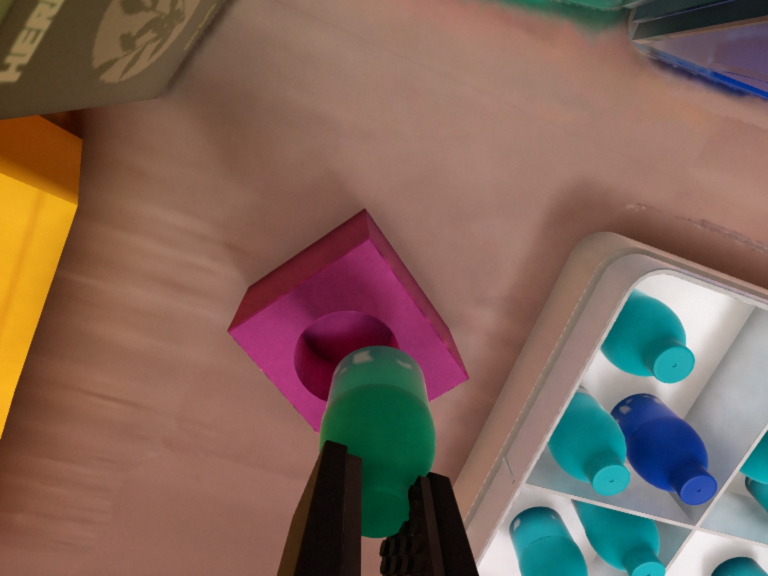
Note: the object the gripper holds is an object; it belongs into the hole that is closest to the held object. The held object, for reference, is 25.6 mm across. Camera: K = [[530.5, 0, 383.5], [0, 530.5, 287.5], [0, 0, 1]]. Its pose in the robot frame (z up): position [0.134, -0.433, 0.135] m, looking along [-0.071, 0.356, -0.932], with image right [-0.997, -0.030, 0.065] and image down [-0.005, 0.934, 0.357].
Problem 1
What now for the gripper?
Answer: Swing the object's rear end 4° right and 5° toward the camera, pivoting on its leading end. Shift the object 8.1 mm left and 4.6 mm away from the camera. Then slide it straight in.
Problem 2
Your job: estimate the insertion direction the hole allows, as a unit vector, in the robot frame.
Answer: [0.00, 0.00, -1.00]
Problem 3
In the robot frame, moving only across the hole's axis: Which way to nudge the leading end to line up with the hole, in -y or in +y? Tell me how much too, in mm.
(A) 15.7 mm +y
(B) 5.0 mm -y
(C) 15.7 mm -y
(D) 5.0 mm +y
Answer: D
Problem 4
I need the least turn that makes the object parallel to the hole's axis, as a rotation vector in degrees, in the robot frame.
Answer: [5, -4, 0]
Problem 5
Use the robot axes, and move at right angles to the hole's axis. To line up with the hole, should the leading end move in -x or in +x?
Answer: +x
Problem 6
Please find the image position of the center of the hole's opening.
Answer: [347, 359]
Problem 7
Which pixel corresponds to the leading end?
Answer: [378, 383]
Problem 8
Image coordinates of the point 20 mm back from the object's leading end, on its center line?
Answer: [377, 437]
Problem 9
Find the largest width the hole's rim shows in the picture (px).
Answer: 107
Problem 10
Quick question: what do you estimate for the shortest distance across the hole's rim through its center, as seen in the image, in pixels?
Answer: 94
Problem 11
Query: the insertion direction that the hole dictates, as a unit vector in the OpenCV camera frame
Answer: [-0.07, -0.36, 0.93]
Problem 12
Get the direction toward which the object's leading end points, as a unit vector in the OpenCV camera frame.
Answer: [0.00, -0.44, 0.90]
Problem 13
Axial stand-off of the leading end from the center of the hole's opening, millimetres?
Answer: 21.8 mm
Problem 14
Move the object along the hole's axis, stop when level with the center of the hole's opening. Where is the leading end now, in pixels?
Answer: [374, 344]
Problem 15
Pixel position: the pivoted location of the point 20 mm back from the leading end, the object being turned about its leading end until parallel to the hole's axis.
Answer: [383, 430]
